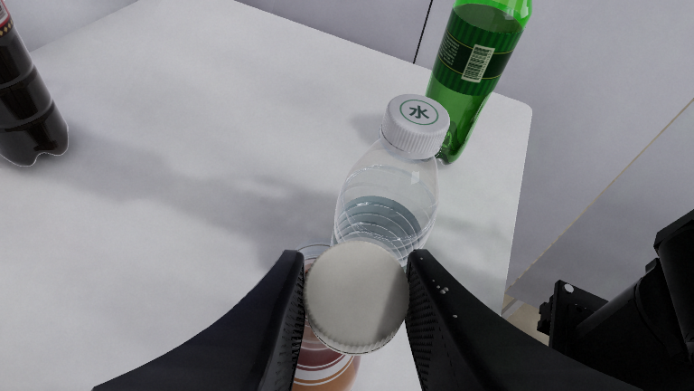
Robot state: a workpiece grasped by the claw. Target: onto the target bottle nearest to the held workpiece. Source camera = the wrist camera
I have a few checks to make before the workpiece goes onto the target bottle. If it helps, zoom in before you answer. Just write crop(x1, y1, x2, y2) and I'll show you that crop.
crop(240, 151, 480, 391)
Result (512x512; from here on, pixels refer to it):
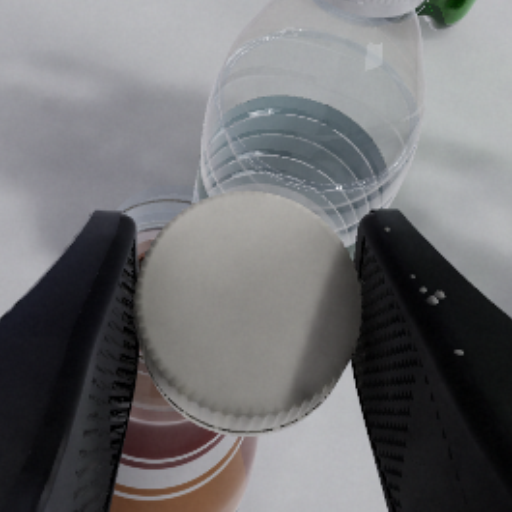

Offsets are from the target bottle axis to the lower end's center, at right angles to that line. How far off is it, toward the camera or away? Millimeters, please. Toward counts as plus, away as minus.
+14 mm

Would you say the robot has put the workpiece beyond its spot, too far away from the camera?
No

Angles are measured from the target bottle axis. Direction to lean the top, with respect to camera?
Away from the camera.

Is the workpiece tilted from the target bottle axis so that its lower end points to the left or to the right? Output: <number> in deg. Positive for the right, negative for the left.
4

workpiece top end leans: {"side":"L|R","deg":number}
{"side":"L","deg":4}

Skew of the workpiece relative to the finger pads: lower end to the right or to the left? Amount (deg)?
0°
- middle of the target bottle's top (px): (177, 246)
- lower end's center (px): (244, 324)
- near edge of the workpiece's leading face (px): (222, 434)
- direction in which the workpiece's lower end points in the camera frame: [-0.01, 0.50, 0.87]
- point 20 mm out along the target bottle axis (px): (188, 180)
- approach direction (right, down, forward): [-0.13, 0.64, 0.76]
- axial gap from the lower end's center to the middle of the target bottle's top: 7 mm
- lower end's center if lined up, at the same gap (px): (181, 224)
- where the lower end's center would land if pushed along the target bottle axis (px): (237, 344)
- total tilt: 12°
